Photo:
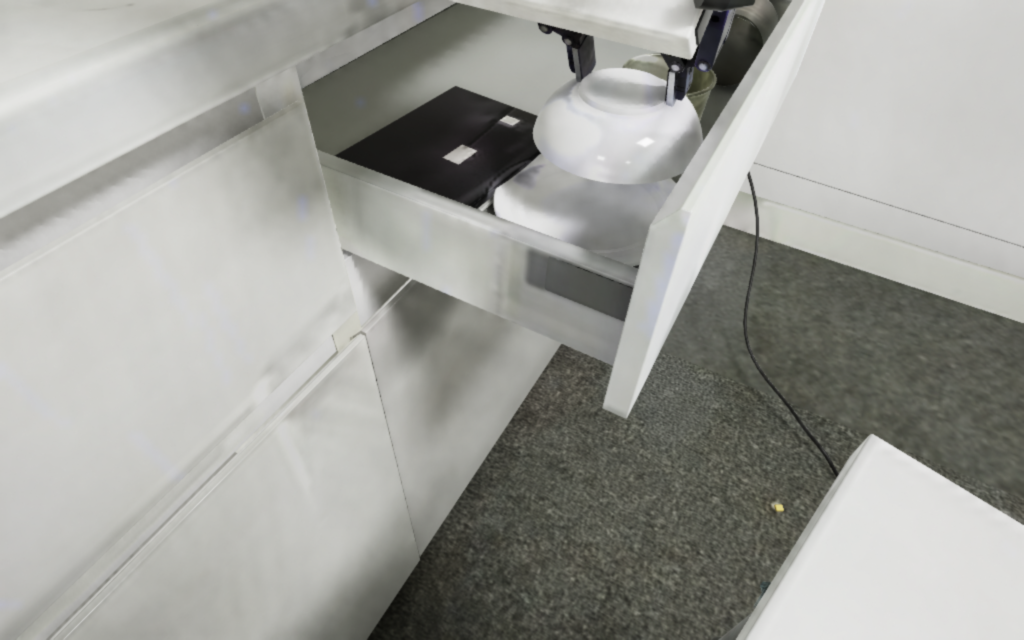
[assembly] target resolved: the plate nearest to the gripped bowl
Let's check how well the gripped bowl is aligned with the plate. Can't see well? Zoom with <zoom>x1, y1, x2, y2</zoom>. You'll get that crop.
<zoom>420, 40, 770, 390</zoom>
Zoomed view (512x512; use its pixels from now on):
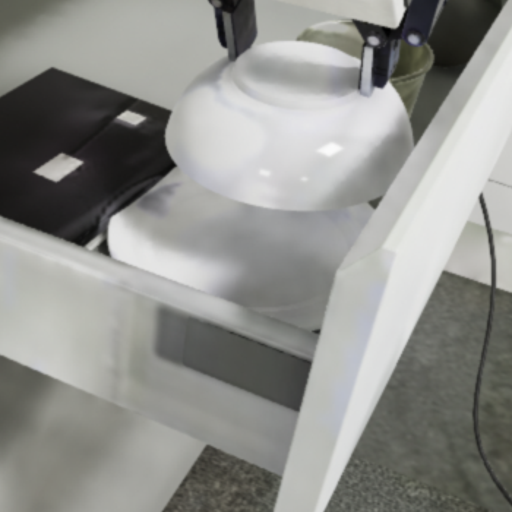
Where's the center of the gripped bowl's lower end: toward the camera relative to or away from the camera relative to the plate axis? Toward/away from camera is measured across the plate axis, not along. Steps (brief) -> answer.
Leading end at (288, 139), plate at (250, 235)
Gap along the axis ≈ 51.6 mm
Pushed straight in, it lands at (274, 219)
Its miss has a component of 18.7 px away from the camera
Scale that way ≈ 1.0 px/mm
Offset = 18.7 / 1.0 = 18.7 mm
Answer: Away
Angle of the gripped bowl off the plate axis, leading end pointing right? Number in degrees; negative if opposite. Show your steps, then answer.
Leading end at (288, 139)
30 mm back along its center line: (296, 86)
If it were straight, that would be at (297, 86)
The difference has a component of 0.7 px left
At about 1.95 px/mm, that's 0.7 / 1.95 = 0.4 mm
Its top leans asin(0.4 / 30) = 1° that way, so its leading end points right
Answer: 1
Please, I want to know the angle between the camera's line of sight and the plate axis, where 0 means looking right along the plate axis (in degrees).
55
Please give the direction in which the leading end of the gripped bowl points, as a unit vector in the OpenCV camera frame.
[-0.01, 0.67, 0.74]
